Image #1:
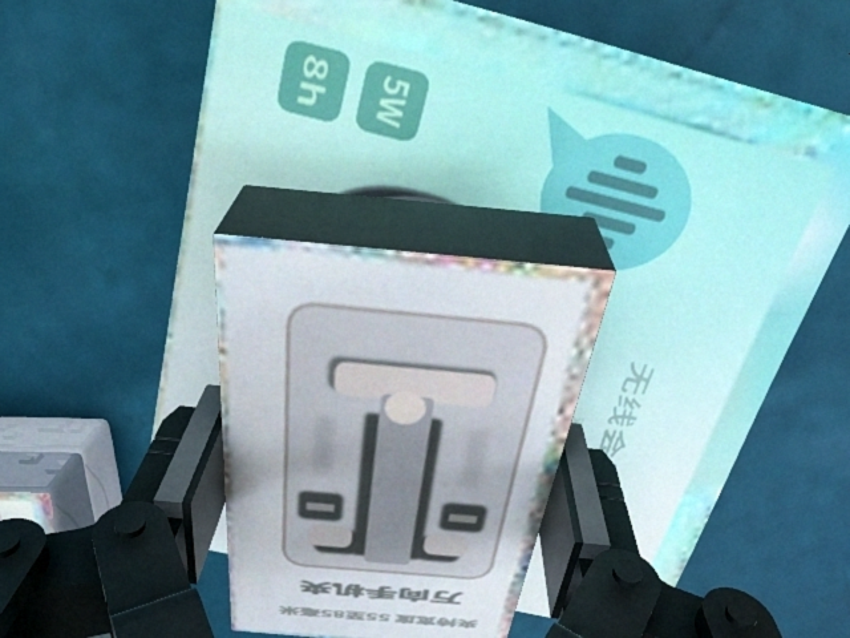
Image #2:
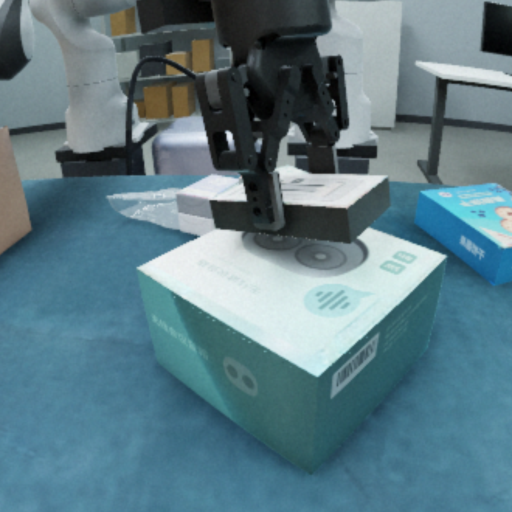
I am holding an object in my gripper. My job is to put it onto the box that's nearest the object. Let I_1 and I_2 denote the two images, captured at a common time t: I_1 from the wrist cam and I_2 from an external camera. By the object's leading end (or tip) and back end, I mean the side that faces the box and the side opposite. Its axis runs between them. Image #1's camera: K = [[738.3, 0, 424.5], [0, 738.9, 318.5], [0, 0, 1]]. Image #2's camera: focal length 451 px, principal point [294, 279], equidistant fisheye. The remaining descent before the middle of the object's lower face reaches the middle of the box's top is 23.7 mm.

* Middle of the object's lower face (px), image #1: [396, 414]
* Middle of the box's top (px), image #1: [475, 353]
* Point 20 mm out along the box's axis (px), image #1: [480, 388]
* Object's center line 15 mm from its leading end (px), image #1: [392, 457]
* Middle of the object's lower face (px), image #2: [301, 217]
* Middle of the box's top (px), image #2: [296, 260]
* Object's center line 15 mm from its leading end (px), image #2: [299, 197]
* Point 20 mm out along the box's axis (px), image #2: [296, 235]
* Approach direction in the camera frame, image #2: [0.00, 0.84, 0.54]
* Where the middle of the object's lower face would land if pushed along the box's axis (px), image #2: [301, 246]
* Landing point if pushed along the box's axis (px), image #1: [399, 371]
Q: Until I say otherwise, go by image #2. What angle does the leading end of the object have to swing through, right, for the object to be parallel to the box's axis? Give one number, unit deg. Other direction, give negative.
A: -8
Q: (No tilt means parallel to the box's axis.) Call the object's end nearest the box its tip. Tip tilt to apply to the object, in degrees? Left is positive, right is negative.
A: +8°
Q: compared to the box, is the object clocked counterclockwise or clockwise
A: counterclockwise
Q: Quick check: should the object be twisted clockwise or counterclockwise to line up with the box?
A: clockwise
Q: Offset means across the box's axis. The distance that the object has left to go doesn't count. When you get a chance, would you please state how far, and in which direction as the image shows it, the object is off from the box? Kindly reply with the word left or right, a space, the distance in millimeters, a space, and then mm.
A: right 3.9 mm
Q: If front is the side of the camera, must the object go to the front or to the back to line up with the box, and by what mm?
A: To the front, 20.7 mm.
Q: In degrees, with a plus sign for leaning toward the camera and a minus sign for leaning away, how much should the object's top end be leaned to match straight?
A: +6°
